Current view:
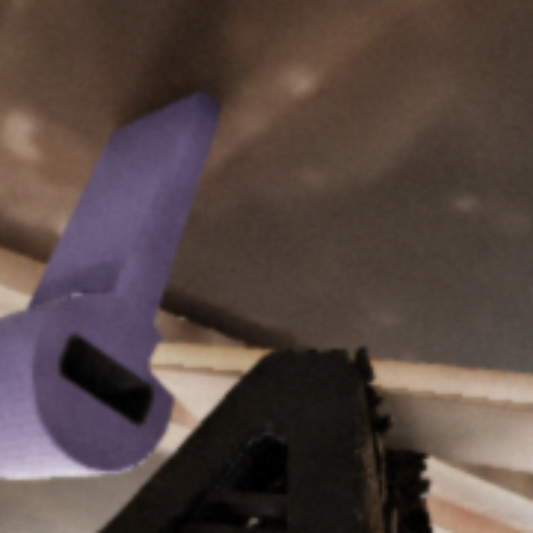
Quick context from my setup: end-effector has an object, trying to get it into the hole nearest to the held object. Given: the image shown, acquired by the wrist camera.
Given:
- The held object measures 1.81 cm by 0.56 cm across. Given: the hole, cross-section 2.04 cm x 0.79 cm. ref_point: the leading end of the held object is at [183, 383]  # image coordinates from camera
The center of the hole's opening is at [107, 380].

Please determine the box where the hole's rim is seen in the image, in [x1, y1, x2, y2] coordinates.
[58, 333, 153, 425]
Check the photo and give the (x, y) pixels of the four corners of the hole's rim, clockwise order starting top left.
[73, 333], [153, 388], [140, 425], [58, 372]
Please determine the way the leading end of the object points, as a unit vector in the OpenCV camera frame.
[-0.76, -0.13, 0.64]
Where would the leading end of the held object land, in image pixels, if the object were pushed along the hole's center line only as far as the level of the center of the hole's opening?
[101, 396]
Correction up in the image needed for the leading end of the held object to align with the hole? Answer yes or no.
yes
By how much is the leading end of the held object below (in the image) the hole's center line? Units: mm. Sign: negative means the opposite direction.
2.6
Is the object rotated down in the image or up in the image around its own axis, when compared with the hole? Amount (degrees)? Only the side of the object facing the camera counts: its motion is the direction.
up, 3°
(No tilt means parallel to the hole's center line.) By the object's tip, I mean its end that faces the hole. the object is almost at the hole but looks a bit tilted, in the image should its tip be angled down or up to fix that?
its tip should be angled down.
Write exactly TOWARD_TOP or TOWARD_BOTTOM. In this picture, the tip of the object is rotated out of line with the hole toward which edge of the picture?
TOWARD_TOP
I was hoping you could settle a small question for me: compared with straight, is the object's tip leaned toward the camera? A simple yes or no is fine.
Yes
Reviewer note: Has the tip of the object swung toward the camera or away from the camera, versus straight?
The tip has swung 6° toward the camera.
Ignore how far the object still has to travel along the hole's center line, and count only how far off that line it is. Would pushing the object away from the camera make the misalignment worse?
No
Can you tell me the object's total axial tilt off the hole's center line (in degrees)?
13°
